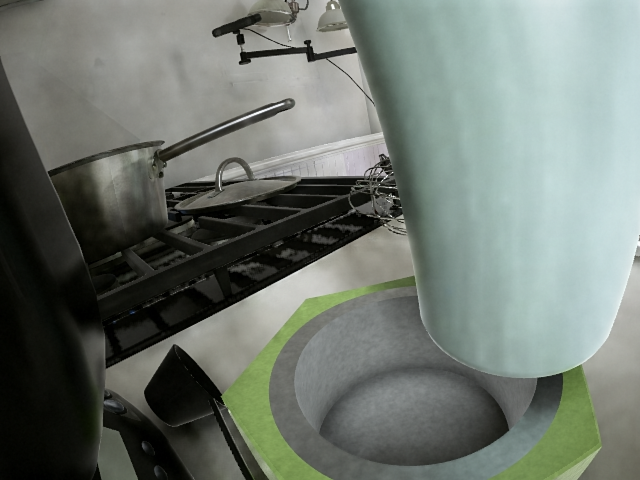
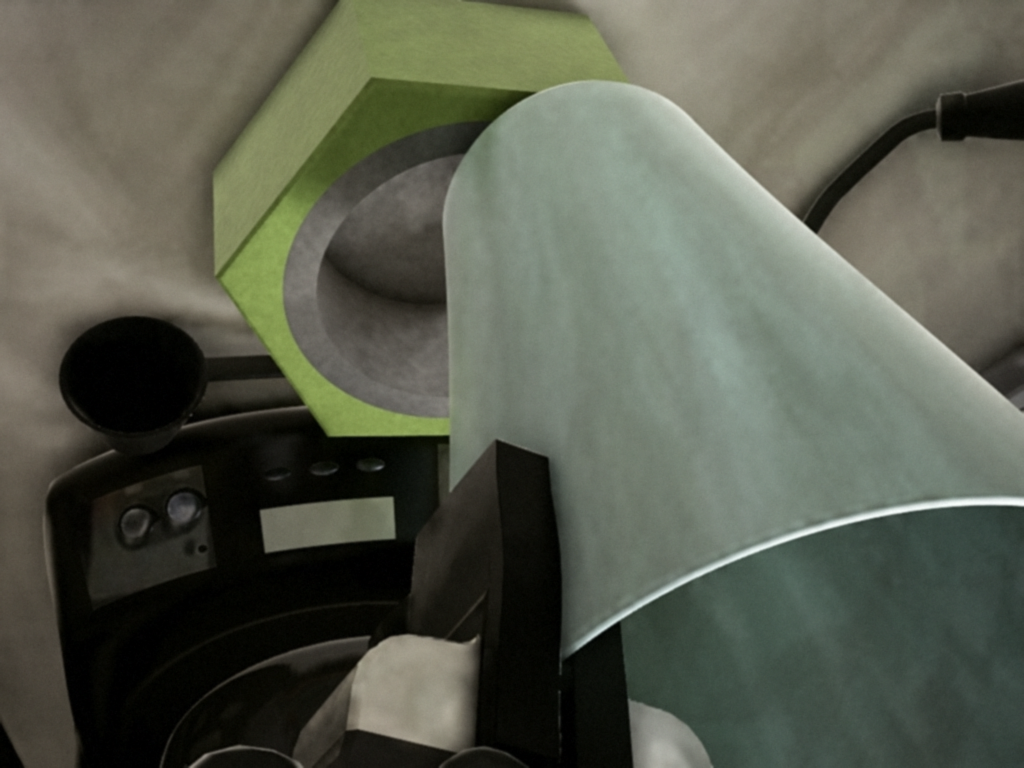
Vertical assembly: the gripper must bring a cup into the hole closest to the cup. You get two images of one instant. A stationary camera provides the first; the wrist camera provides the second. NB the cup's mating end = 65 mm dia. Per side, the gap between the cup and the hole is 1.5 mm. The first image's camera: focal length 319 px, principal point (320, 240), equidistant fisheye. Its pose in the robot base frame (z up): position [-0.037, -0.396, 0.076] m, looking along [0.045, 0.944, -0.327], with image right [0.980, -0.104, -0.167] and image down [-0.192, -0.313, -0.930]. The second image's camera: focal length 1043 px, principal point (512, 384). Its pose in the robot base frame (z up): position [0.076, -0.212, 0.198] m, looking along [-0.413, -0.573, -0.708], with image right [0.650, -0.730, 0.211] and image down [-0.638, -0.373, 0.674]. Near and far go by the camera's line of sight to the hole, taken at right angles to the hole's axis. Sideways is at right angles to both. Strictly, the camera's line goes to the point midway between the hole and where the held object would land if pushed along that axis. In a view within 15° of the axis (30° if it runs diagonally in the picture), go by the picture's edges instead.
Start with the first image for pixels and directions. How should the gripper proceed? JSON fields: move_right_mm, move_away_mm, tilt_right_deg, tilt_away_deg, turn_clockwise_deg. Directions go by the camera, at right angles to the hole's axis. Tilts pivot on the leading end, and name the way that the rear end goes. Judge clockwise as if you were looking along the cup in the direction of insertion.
{"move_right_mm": -28.1, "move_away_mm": -14.9, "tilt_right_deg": 1, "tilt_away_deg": -3, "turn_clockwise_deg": 0}
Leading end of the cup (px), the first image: (515, 316)
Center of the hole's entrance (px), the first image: (415, 358)
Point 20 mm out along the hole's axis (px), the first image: (414, 297)
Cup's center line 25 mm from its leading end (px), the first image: (522, 234)
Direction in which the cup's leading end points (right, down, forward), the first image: [0.16, 0.95, 0.27]
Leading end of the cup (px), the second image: (578, 204)
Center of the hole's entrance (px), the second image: (470, 286)
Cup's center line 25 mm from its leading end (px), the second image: (607, 271)
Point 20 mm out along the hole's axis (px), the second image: (487, 343)
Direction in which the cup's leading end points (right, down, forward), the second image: [-0.18, -0.64, 0.75]
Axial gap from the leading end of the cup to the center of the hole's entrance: 5.3 mm
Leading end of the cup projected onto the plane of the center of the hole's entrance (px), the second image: (571, 191)
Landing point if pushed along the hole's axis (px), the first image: (513, 331)
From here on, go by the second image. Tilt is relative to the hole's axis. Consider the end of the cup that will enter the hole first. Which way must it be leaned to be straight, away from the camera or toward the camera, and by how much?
Toward the camera, 3°
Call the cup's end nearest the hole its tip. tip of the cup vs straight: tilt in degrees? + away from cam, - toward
+3°
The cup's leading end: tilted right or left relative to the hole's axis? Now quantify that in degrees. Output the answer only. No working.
Right, 1 degree
